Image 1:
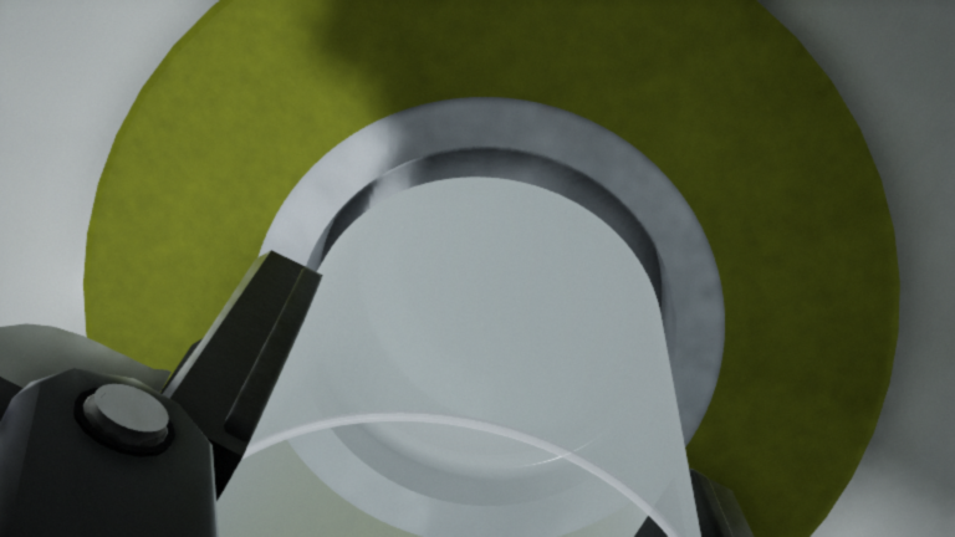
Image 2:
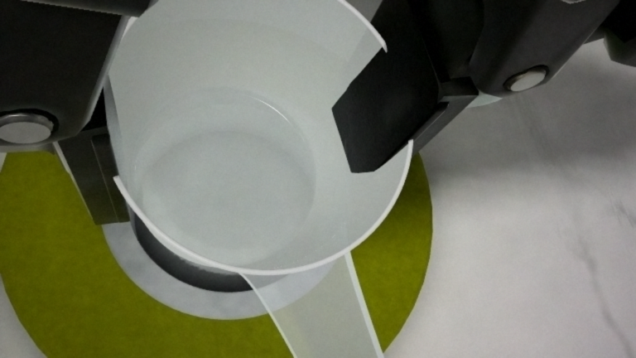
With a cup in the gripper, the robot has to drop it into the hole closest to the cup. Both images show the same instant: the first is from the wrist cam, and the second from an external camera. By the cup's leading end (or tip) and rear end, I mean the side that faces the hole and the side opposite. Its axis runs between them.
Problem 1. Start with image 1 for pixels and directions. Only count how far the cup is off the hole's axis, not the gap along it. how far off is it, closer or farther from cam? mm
closer, 2.3 mm

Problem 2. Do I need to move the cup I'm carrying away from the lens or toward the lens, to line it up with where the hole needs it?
I need to move it away from the lens.

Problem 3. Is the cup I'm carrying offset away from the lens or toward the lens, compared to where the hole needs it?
It's offset toward the lens.

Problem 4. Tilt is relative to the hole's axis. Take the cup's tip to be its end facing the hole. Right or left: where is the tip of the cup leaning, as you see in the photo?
right

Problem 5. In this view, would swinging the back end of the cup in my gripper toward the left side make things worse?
Yes

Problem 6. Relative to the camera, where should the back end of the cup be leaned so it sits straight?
Toward the camera
